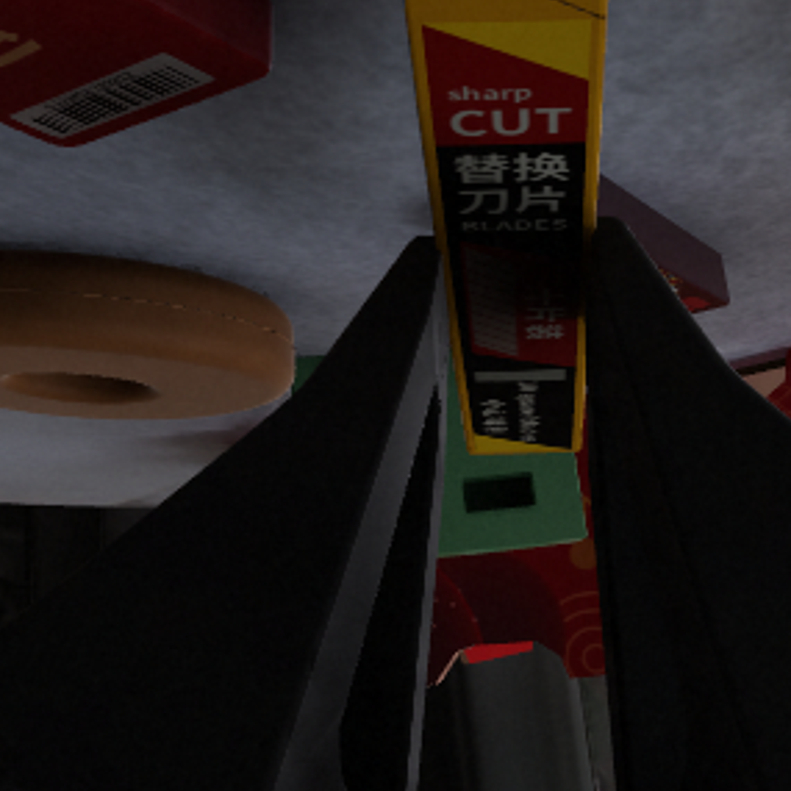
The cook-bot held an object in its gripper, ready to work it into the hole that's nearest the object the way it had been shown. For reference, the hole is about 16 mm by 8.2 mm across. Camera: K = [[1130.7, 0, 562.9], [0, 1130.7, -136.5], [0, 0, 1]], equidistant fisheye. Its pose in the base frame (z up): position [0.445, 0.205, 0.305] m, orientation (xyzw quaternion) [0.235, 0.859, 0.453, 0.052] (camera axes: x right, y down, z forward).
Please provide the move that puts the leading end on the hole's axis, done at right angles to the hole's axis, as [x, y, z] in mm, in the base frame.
[0.0, 0.0, -0.7]
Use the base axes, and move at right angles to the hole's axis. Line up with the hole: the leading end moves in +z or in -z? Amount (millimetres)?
-z, 1 mm
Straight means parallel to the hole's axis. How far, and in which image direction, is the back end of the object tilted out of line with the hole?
4° to the left
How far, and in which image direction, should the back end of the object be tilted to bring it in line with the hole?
4° to the right
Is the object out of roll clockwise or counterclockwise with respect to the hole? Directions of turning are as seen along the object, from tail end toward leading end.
Clockwise
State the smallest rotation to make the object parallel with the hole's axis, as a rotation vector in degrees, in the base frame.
[-13, 8, -2]
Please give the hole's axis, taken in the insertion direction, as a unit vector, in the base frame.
[0.53, 0.85, 0.00]
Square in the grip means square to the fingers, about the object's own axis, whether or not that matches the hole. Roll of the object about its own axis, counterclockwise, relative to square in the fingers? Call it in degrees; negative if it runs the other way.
2
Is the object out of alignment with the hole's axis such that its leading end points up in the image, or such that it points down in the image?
Down
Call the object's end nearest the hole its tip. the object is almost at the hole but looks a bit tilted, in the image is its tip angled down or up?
its tip is angled down.
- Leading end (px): (523, 430)
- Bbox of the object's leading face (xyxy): [467, 405, 581, 455]
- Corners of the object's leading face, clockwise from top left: (467, 408), (578, 405), (581, 452), (467, 455)
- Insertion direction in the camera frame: [-0.08, 0.60, 0.80]
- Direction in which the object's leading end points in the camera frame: [-0.01, 0.79, 0.62]
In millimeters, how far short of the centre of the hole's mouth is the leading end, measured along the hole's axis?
Hard to tell when looking along the axis: about 93 to 121 mm. A look from the side would help.
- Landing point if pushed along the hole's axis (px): (499, 495)
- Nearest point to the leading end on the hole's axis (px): (523, 426)
